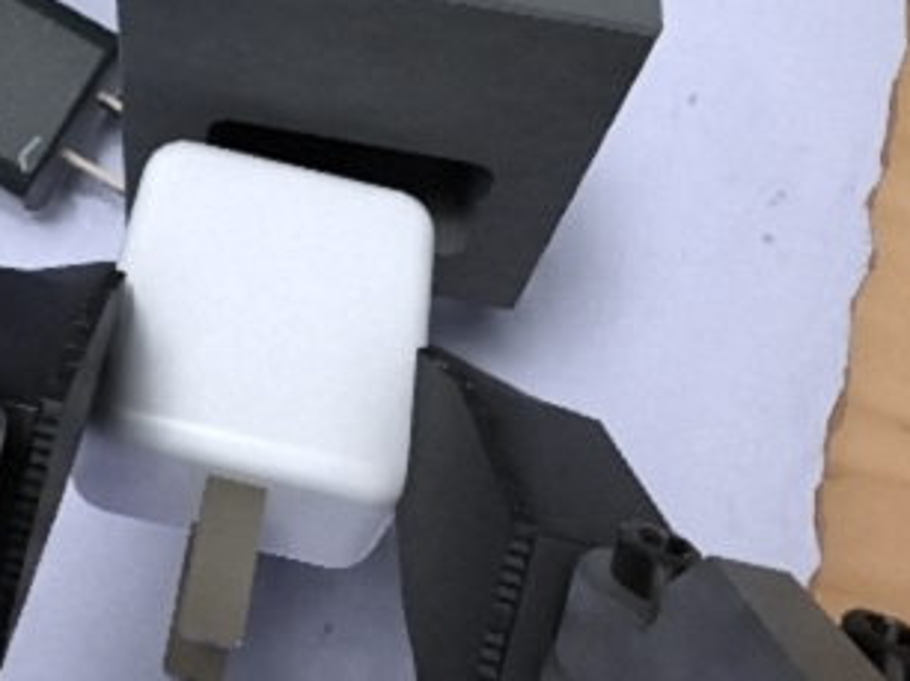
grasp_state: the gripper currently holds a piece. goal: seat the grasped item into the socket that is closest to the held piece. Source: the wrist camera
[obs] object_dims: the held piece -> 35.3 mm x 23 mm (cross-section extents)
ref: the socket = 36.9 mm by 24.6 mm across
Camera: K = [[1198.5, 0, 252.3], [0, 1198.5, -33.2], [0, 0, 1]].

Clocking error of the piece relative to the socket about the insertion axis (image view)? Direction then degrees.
CW 5 deg
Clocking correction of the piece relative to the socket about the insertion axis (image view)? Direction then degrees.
CCW 5 deg
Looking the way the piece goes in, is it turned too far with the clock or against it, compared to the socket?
With it
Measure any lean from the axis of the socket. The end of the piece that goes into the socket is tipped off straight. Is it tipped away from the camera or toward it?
away
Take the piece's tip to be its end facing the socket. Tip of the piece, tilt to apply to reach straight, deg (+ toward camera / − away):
6°
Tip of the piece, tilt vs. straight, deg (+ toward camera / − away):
-6°
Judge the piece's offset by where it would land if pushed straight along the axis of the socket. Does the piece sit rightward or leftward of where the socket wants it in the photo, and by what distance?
Leftward, 7.0 mm
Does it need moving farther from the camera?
Yes.
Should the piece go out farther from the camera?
Yes
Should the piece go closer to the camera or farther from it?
Farther
